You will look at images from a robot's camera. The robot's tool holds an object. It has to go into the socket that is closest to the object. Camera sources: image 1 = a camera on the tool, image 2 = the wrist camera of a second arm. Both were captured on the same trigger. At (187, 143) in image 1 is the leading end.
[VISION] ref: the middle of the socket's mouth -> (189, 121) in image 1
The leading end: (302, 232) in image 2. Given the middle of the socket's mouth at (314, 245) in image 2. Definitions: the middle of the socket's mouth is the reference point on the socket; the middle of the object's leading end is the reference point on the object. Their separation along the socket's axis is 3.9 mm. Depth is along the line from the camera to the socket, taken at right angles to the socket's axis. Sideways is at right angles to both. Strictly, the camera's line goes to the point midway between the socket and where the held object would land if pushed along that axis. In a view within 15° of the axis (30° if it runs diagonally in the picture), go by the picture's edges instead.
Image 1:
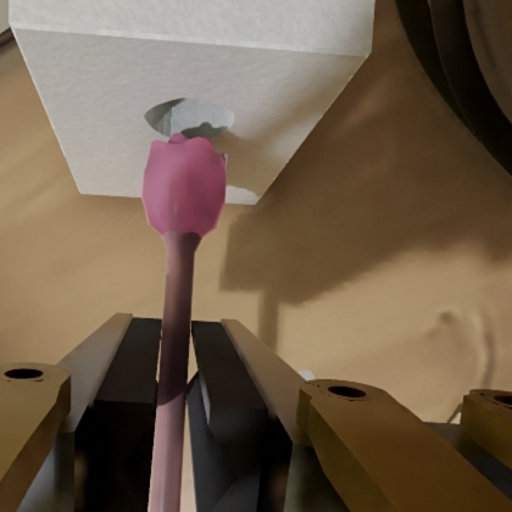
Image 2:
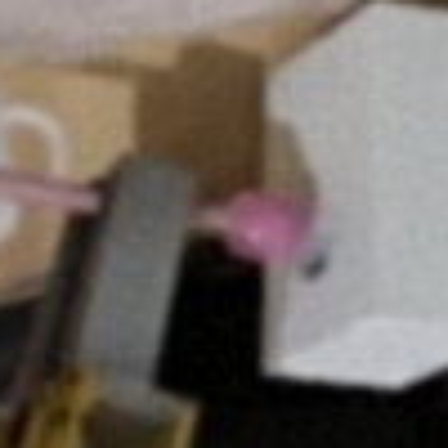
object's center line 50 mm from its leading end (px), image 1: (174, 350)
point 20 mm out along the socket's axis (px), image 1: (185, 207)
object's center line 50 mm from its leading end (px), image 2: (140, 208)
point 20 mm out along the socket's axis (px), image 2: (250, 236)
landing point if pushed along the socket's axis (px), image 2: (314, 234)
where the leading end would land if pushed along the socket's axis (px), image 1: (188, 126)
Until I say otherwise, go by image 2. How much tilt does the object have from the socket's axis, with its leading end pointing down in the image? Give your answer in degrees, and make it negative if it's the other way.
0
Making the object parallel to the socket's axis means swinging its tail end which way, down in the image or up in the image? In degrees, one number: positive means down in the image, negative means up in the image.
0
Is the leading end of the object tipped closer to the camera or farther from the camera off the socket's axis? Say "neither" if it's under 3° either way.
neither
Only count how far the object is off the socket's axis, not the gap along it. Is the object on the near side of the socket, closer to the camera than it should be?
No
